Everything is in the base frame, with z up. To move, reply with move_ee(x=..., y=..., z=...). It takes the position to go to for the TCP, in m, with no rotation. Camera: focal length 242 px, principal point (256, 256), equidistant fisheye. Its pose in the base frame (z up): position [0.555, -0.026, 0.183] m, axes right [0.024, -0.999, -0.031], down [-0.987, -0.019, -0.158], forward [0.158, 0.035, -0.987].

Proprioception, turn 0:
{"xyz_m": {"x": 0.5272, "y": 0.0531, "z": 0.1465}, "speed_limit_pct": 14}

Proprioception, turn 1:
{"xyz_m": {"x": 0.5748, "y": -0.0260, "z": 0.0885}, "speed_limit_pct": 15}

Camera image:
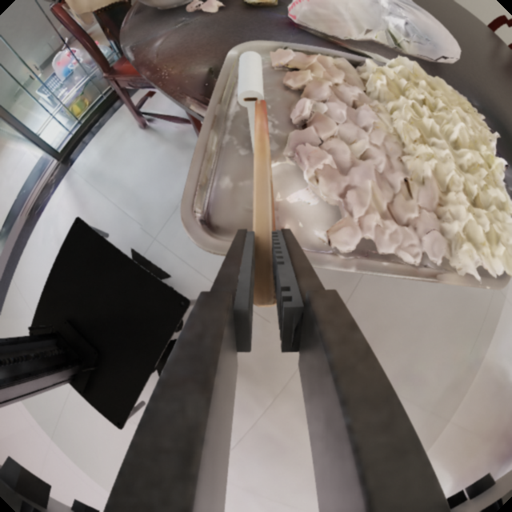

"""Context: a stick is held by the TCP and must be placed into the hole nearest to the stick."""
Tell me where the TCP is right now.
{"x": 0.5748, "y": -0.0260, "z": 0.0885}
